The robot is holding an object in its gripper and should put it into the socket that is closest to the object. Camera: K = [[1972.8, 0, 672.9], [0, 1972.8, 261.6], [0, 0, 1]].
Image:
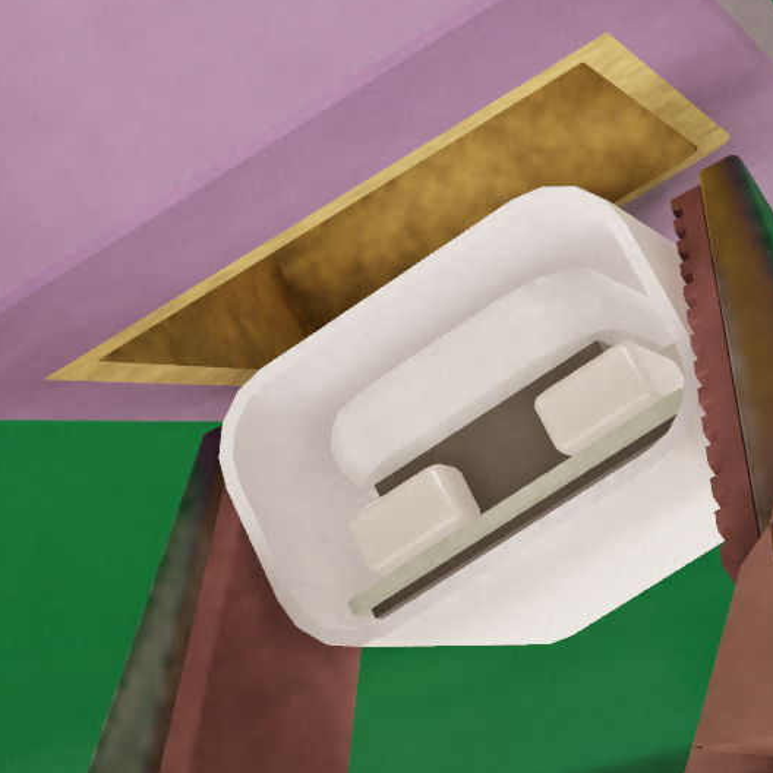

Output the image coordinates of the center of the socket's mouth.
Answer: (435, 242)
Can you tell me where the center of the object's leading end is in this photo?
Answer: (487, 324)
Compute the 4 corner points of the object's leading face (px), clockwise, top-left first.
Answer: (223, 393), (550, 172), (707, 267), (438, 443)
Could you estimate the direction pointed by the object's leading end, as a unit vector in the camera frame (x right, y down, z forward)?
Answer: [-0.47, -0.82, 0.33]
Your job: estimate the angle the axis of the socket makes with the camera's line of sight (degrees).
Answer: 76°
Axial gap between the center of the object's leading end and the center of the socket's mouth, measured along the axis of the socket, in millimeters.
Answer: 6.9 mm
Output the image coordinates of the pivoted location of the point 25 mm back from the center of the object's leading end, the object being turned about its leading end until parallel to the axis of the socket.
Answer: (606, 546)
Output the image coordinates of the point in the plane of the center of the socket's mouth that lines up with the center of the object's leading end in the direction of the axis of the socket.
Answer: (456, 265)
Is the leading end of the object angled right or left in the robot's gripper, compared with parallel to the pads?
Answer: Left
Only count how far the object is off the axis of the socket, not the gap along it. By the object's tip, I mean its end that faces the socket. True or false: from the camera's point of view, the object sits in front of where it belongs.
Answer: False
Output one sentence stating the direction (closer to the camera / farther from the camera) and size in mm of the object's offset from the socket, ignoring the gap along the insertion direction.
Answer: The object is 12.4 mm farther from the camera.
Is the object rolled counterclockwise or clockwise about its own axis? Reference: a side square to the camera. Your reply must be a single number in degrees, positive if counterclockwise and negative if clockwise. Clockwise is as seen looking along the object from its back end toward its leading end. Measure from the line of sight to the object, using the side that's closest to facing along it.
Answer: 17
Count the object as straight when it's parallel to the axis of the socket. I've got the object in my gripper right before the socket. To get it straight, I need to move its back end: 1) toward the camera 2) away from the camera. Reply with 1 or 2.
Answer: 2
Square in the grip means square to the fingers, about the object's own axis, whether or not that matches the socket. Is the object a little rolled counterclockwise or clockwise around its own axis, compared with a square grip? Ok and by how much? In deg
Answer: Counterclockwise, 1°
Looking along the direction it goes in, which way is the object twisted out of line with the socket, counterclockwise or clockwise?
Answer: It's twisted 2° counterclockwise out of line.
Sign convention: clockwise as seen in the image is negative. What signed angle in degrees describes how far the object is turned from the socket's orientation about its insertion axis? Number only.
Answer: 2
